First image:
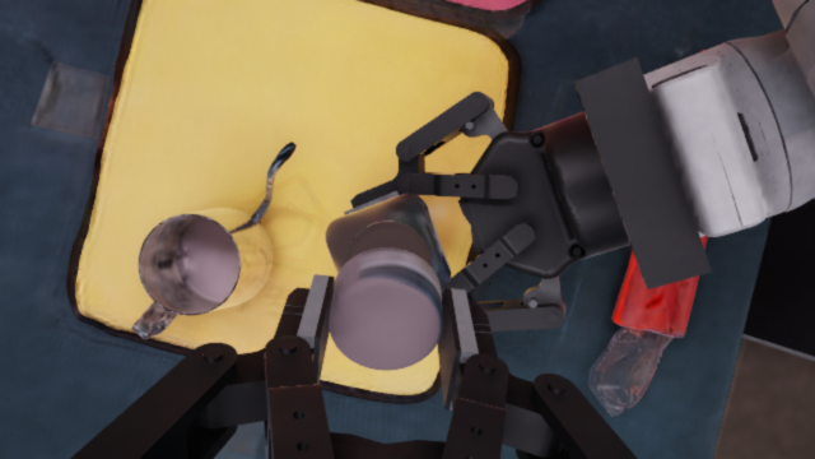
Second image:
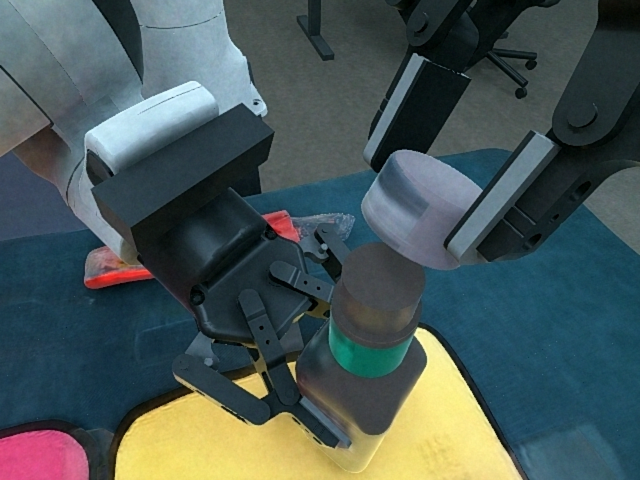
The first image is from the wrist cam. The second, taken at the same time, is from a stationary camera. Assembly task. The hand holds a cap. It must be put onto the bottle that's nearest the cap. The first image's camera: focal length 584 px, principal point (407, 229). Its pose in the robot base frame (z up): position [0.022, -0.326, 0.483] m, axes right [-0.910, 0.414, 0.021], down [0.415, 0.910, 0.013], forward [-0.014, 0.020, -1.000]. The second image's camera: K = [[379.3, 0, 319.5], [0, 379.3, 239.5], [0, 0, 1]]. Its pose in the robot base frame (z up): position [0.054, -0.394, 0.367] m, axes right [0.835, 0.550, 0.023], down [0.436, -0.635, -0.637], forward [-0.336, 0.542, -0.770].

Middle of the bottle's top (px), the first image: (388, 267)
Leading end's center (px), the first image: (387, 294)
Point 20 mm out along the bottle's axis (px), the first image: (388, 271)
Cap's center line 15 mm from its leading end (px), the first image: (386, 318)
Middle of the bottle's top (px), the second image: (383, 273)
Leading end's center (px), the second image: (411, 229)
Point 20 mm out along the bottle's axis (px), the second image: (392, 239)
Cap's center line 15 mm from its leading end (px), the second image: (436, 194)
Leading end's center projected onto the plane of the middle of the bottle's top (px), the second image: (400, 264)
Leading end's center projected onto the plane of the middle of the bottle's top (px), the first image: (387, 287)
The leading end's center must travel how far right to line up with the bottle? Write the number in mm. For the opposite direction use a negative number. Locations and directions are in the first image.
0.3
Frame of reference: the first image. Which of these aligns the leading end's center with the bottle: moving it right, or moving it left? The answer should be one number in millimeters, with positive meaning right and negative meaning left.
0.3
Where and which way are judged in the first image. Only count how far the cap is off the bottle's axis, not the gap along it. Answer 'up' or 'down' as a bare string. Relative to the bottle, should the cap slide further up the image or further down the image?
up
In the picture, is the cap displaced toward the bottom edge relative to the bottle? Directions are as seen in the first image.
Yes
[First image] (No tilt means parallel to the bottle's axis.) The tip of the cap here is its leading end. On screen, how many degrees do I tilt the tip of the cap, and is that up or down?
26°, down
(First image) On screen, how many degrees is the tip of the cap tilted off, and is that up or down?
26°, up
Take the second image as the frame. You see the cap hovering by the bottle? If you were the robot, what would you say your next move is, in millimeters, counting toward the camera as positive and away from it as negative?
+6.3 mm
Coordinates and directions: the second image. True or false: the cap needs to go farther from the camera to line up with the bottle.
False
